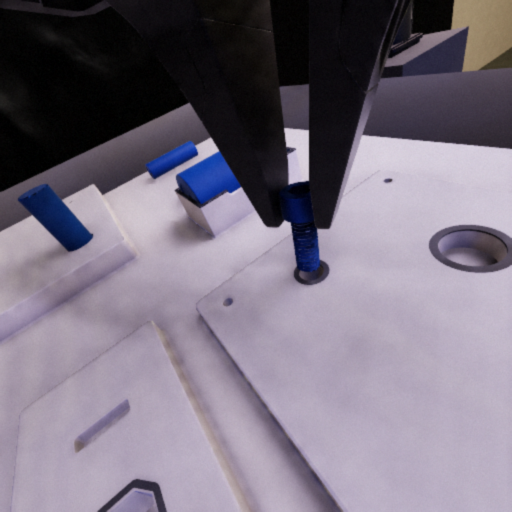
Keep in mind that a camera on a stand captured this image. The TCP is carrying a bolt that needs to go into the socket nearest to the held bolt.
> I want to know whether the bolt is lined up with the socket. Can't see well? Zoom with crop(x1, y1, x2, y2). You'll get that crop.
crop(230, 170, 360, 300)
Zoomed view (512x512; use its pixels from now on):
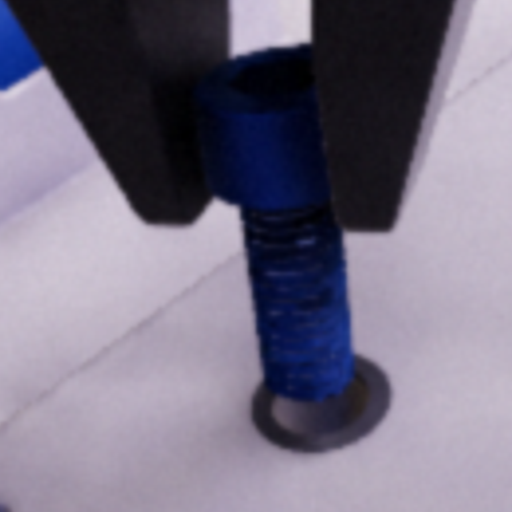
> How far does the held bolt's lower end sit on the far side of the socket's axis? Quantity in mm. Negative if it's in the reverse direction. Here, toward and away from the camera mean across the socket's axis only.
0
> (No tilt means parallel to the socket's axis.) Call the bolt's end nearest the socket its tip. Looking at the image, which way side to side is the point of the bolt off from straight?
Left
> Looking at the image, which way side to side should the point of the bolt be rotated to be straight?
Right
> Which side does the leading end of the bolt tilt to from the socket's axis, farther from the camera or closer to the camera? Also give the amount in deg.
closer, 6°
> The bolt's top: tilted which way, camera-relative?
Away from the camera.
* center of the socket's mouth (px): (319, 399)
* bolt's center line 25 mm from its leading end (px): (279, 118)
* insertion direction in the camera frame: [0.30, 0.72, 0.62]
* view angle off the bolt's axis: 52°
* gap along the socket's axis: 3 mm
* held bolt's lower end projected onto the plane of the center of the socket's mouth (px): (314, 399)
